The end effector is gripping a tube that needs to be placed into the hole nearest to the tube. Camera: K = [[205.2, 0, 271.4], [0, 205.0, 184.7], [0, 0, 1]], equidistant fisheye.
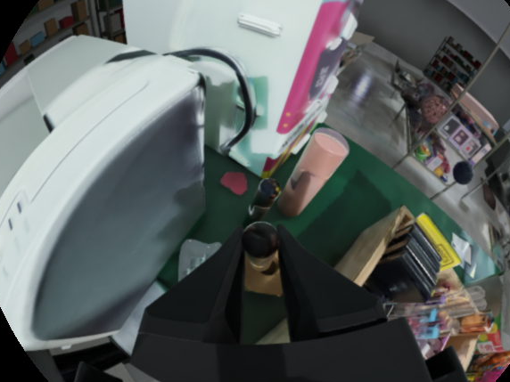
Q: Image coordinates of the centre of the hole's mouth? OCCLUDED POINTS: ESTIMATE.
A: [268, 264]
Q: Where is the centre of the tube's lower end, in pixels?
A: [260, 261]
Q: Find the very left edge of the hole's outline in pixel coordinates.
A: [257, 264]
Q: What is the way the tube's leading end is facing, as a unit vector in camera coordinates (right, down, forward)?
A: [-0.05, 0.47, 0.88]
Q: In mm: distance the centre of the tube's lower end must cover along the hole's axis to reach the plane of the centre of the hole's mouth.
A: Can't tell exactly from nearly end-on: probably 17 to 40 mm. A side view would settle it.
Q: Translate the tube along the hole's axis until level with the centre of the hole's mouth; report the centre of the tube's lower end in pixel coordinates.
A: [257, 264]
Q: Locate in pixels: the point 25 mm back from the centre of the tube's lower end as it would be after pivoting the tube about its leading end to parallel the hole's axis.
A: [265, 256]
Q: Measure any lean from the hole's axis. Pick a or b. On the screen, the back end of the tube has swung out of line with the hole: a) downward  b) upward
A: a
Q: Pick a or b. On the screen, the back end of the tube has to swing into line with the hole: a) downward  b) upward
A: b
